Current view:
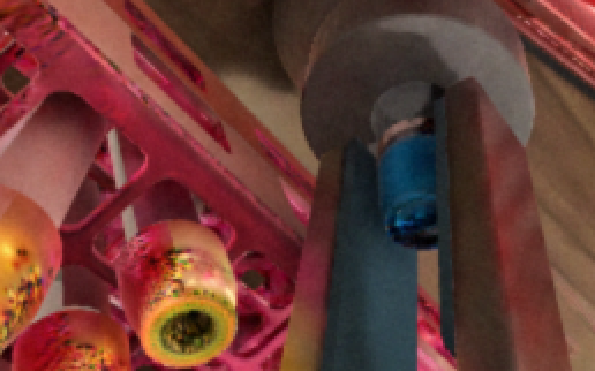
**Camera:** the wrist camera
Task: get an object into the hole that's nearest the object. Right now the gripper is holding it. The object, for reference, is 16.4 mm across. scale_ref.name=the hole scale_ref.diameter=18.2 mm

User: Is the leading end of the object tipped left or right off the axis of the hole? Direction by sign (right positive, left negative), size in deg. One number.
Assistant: -2
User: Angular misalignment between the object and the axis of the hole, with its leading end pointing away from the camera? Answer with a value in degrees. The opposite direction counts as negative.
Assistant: -3
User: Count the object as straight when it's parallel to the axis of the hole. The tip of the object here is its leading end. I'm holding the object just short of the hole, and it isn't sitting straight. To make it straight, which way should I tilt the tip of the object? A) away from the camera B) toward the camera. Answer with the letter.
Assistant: A
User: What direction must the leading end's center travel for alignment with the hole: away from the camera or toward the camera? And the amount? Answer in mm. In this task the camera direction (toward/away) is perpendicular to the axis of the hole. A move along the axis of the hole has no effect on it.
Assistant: Away, 1.8 mm
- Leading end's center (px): (421, 151)
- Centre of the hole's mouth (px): (417, 120)
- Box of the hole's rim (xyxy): [370, 81, 463, 157]
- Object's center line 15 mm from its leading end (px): (425, 208)
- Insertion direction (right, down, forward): [0.00, -0.66, 0.75]
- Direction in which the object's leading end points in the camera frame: [-0.03, -0.69, 0.72]
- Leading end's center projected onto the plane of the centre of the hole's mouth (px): (421, 112)
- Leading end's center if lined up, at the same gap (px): (417, 158)
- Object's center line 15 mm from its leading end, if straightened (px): (422, 205)
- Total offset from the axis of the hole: 2.0 mm
